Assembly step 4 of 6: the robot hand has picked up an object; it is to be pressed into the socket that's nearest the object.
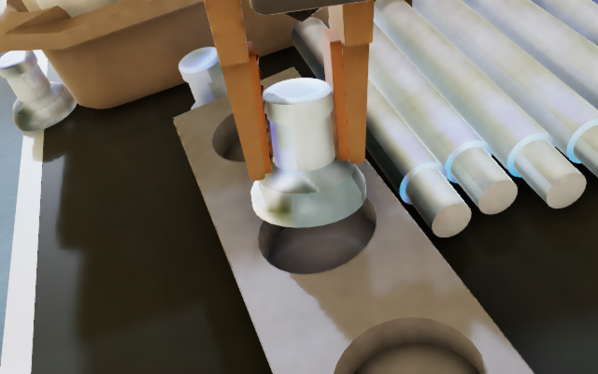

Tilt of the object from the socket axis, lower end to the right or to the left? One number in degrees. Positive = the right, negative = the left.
-10

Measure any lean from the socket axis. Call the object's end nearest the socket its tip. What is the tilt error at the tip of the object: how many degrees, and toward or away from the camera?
12° toward the camera

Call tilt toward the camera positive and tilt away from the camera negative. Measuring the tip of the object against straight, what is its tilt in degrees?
+12°

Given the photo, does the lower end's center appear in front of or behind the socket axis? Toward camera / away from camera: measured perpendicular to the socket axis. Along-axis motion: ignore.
behind

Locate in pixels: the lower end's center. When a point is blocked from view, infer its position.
(309, 197)

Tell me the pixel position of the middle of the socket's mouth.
(316, 226)

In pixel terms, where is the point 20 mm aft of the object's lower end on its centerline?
(301, 135)

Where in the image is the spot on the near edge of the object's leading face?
(321, 225)

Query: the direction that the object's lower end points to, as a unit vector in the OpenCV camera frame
[0.11, 0.88, 0.47]

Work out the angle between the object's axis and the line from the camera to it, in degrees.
61

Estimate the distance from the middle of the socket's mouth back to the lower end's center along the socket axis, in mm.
7.7

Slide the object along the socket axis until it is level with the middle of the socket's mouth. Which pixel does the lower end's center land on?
(315, 215)
